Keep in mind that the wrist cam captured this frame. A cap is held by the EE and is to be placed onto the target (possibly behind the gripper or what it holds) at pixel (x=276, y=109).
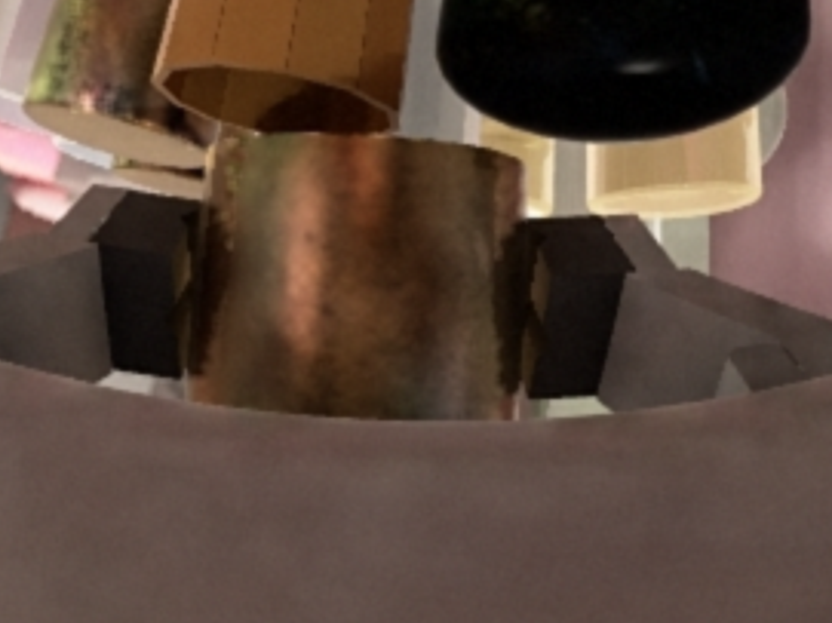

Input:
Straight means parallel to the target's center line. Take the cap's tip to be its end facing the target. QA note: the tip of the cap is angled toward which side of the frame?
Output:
Left
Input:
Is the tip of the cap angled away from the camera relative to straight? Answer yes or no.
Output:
no
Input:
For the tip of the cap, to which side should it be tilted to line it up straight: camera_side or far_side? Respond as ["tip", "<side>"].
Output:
["tip", "far_side"]
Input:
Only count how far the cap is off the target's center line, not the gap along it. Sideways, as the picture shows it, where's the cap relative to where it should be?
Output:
Too far right
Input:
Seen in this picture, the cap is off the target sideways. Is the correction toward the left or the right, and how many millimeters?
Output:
Toward the left, 12.8 mm
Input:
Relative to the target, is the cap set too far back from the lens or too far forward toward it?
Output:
Too far forward toward the lens, 4.2 mm.
